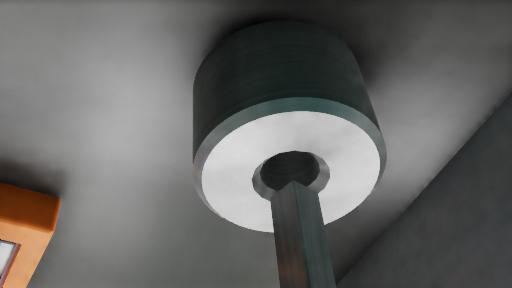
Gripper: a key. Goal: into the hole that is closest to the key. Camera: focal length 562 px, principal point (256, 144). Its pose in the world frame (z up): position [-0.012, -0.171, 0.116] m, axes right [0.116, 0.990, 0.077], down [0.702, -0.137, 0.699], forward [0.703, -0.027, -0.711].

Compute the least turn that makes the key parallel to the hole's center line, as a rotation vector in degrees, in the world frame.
[0, -1, 0]
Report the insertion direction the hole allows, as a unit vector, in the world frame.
[0.00, 0.00, -1.00]
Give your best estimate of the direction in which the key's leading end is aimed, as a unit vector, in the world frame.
[-0.01, 0.01, -1.00]
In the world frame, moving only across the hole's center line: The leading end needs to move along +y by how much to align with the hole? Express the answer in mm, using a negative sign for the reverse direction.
0
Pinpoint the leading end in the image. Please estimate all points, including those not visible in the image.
(293, 194)
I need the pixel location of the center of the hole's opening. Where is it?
(291, 178)
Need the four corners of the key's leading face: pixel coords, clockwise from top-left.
(267, 197), (292, 177), (319, 191), (294, 210)
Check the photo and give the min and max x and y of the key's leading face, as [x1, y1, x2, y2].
[267, 177, 319, 210]
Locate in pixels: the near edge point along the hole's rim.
(286, 153)
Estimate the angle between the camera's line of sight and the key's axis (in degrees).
51
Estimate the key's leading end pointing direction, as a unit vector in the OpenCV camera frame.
[-0.07, -0.71, 0.70]
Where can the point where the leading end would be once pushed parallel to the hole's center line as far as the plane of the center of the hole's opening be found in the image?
(290, 177)
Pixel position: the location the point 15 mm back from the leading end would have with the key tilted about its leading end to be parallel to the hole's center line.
(303, 252)
